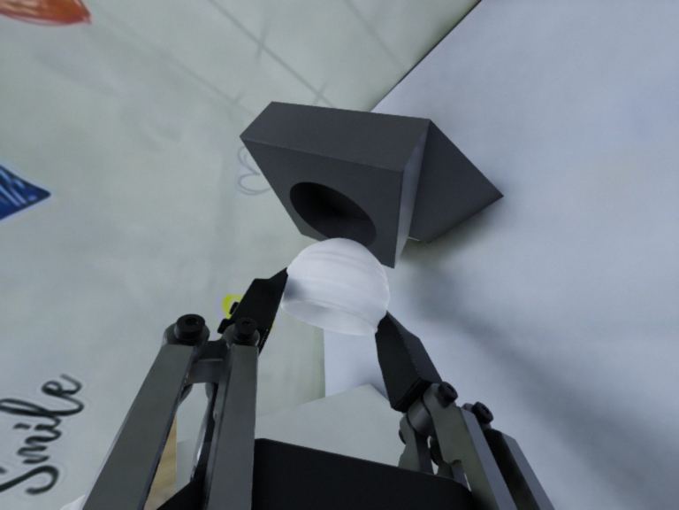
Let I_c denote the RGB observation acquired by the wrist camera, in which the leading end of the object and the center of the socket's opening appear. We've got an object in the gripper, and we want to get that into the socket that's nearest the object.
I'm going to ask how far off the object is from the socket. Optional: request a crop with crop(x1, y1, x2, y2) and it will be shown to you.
crop(230, 120, 480, 370)
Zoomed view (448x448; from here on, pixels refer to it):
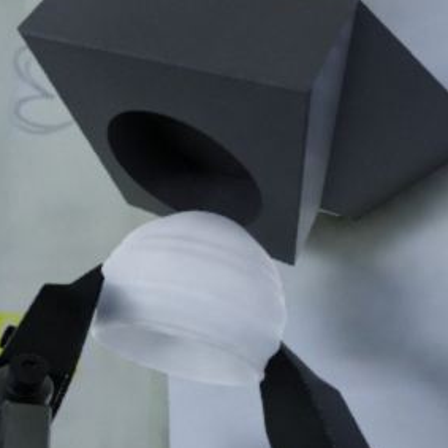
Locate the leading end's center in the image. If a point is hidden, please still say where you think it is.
[208, 236]
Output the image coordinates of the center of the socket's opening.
[182, 177]
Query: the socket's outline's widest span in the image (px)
177
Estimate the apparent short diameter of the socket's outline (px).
80
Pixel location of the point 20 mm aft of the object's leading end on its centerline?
[195, 285]
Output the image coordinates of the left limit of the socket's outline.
[106, 133]
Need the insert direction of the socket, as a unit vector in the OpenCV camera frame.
[0.45, -0.83, 0.33]
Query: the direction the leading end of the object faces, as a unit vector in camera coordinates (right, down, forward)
[0.24, -0.84, 0.49]
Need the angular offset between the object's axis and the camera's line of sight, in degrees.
59.3
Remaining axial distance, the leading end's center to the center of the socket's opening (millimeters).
18 mm
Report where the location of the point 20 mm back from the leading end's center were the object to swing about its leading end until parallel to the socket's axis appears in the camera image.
[183, 284]
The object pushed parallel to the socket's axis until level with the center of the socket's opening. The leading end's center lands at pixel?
[230, 195]
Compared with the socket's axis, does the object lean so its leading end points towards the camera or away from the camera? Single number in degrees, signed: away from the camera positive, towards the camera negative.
11.3
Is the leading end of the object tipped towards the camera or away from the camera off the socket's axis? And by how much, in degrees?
11.3° away
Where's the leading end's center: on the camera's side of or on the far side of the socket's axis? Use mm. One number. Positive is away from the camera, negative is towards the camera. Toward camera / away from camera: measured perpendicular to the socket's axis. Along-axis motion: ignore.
-7
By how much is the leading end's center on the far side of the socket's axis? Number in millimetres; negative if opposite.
-7
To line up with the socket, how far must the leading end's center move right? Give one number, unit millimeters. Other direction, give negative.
-19
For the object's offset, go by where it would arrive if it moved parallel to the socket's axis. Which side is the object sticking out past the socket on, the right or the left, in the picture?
right
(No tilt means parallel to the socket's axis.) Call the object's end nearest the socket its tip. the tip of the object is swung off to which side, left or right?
left
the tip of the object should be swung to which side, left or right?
right
